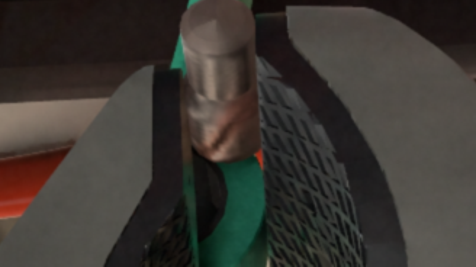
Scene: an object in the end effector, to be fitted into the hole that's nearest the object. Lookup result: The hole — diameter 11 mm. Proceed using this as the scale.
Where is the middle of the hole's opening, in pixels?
x=168, y=196

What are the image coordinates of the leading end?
x=229, y=132

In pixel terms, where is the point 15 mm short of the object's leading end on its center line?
x=220, y=52

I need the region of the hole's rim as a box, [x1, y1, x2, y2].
[115, 148, 221, 247]

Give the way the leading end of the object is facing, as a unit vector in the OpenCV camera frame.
[0.00, 0.63, 0.78]

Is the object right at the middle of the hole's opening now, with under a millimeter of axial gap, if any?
Yes

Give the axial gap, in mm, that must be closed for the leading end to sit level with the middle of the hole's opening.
0.8 mm

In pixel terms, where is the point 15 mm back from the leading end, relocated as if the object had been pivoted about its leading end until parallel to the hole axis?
x=221, y=64

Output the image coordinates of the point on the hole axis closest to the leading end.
x=167, y=193

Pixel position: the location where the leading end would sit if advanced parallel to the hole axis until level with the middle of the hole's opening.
x=229, y=135

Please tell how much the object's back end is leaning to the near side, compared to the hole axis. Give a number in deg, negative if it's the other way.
-6

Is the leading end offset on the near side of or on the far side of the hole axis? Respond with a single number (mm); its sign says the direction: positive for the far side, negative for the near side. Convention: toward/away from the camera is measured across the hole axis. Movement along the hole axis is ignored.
+5.6

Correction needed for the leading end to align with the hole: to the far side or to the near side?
Near side
